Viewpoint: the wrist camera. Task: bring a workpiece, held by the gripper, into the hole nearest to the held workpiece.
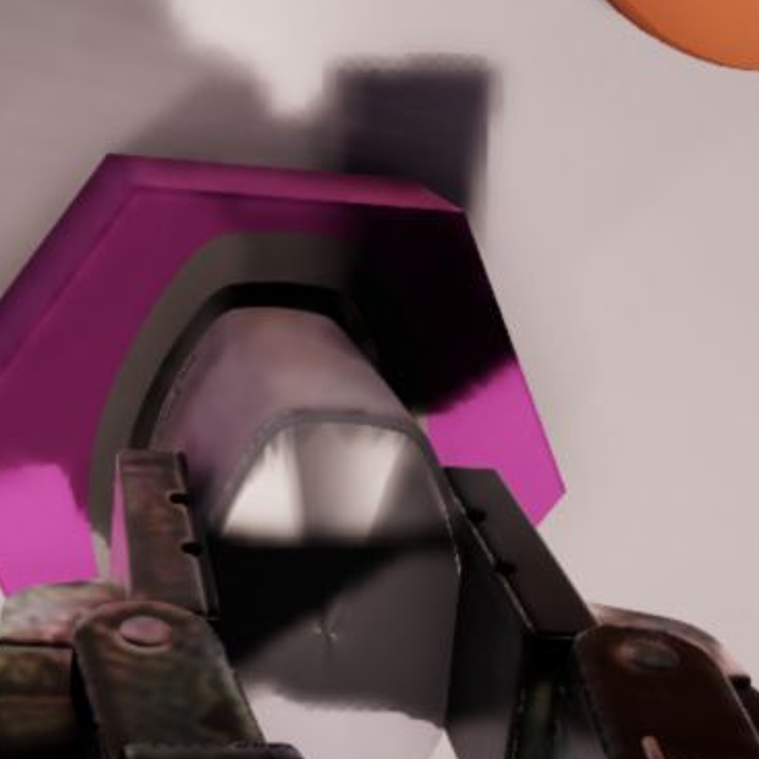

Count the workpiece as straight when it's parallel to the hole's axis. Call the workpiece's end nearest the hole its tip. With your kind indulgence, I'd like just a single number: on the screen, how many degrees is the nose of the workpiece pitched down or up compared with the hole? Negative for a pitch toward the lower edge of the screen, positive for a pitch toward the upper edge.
-5.2°
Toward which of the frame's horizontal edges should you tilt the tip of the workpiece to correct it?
Toward the top edge
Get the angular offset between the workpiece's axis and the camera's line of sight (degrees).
19.8 degrees
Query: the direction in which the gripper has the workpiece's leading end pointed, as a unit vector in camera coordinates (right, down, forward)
[0.02, -0.18, 0.98]
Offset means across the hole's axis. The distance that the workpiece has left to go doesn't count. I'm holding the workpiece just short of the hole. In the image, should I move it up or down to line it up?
down
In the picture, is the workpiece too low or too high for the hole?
It's too high in the picture.
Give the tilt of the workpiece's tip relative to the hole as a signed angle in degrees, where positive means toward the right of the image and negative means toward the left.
+7.0°
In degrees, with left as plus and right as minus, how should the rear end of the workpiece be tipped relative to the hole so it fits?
-7.0°
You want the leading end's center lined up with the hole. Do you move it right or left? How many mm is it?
Right, 1.6 mm
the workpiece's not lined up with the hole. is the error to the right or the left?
to the left
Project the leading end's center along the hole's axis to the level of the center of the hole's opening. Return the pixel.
[247, 467]
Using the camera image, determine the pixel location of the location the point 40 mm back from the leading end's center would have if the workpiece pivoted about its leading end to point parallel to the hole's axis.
[362, 644]
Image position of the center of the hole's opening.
[259, 475]
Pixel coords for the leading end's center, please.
[260, 488]
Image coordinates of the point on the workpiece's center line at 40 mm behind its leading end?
[316, 612]
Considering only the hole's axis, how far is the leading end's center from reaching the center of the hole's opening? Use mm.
6.6 mm
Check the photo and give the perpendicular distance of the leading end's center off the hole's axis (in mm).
1.9 mm
